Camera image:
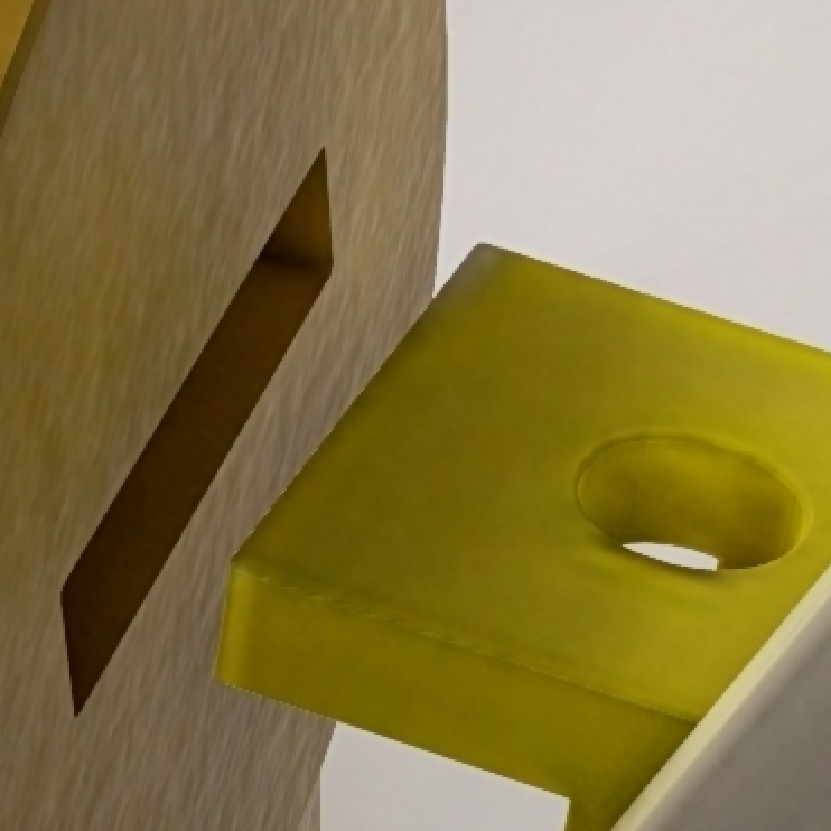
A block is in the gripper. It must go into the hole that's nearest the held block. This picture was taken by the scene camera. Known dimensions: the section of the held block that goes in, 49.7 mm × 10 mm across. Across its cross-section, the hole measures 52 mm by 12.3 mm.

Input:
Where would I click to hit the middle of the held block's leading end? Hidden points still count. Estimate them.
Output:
[350, 448]
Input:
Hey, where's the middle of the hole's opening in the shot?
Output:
[205, 420]
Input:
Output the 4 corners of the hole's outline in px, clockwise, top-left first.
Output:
[324, 142], [333, 269], [75, 721], [59, 590]
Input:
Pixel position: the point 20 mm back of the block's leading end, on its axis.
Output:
[609, 533]
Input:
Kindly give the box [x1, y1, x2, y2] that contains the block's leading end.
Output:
[208, 237, 479, 681]
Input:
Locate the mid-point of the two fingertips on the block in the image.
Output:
[768, 798]
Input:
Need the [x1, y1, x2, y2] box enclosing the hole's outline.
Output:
[59, 142, 333, 721]
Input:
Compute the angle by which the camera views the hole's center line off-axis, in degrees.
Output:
71
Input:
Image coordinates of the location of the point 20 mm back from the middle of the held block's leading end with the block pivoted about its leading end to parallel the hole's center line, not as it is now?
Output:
[615, 500]
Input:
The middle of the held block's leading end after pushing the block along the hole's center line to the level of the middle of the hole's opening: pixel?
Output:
[206, 420]
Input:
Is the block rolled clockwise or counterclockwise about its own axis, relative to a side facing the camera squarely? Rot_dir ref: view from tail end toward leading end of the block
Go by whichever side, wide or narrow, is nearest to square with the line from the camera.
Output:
counterclockwise
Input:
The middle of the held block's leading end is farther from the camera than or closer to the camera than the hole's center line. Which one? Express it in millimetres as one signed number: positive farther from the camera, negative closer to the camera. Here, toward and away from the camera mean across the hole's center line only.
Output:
0.2
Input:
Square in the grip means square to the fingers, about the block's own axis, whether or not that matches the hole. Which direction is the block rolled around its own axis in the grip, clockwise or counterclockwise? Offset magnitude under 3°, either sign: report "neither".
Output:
neither
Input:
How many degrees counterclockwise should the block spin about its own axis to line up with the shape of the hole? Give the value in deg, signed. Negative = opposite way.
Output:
11
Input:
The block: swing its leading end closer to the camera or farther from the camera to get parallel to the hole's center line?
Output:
farther
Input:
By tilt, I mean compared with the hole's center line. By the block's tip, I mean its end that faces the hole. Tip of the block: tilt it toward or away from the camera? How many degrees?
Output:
Away, 3°
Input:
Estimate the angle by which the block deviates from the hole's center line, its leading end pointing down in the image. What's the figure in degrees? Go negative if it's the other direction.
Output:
-7
